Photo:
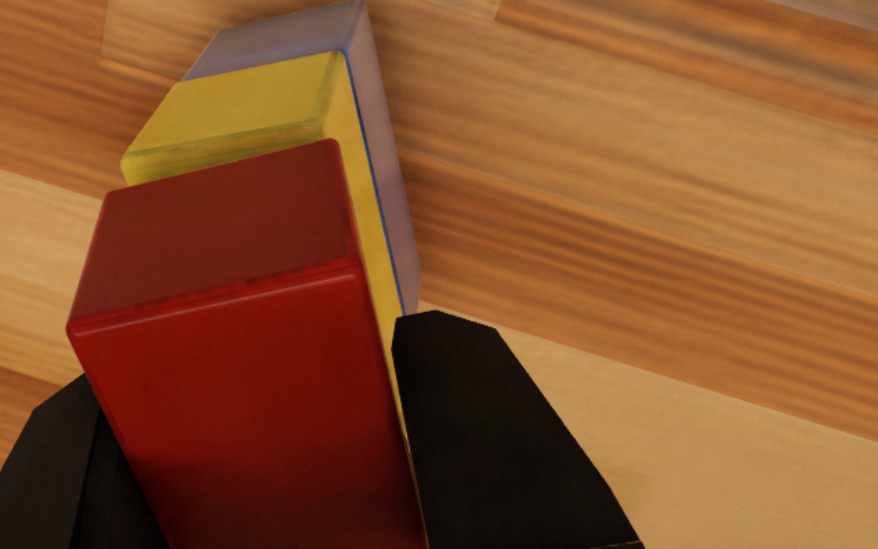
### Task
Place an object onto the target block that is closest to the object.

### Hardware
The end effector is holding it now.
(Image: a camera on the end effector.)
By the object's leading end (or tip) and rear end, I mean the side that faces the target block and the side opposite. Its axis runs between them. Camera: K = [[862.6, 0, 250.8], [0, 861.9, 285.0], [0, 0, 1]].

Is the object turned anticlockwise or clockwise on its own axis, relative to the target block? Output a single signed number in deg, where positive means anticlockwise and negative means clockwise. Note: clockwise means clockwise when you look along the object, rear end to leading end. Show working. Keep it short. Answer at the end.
Across its leading end, its midline runs from (175, 369) to (381, 326)
Matched to the target block, that would run from (176, 370) to (380, 325)
So it's rolled about 1° clockwise
Answer: -1
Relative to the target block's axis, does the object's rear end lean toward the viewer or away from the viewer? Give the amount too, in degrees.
3 deg toward
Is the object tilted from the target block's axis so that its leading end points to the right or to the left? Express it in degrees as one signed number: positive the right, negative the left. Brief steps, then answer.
Leading end at (276, 348)
20 mm back along its center line: (280, 451)
If it were straight, that would be at (247, 450)
The difference has a component of 32.0 px to the right
At about 8.25 px/mm, that's 32.0 / 8.25 = 3.9 mm
Its rear end leans asin(3.9 / 20) = 11° that way, so its leading end points to the left
Answer: -11
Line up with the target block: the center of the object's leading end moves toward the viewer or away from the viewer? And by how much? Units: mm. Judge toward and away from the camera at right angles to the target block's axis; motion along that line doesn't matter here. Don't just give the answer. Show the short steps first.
Leading end at (276, 348), target block at (271, 329)
Gap along the axis ≈ 4.5 mm
Pushed straight on, it lands at (282, 329)
Its miss has a component of 2.9 px toward the viewer
Scale that way ≈ 5.38 px/mm
Offset = 2.9 / 5.38 = 0.5 mm
Answer: 0.5 mm away
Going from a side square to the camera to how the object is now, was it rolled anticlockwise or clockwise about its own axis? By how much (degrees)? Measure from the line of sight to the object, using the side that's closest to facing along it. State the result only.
12 deg anticlockwise
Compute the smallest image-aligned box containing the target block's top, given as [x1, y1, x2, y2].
[112, 123, 406, 479]
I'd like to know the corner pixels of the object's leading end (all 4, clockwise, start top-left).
(102, 188), (337, 131), (414, 475), (232, 508)
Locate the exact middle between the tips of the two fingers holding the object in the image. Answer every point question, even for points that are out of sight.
(274, 391)
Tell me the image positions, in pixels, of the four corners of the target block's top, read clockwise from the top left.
(112, 160), (319, 123), (406, 471), (237, 479)
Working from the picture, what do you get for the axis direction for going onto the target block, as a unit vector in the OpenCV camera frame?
[0.20, -0.56, 0.80]
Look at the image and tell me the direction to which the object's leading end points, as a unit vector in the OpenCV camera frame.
[0.00, -0.56, 0.83]
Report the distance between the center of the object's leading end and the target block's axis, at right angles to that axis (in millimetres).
1.6
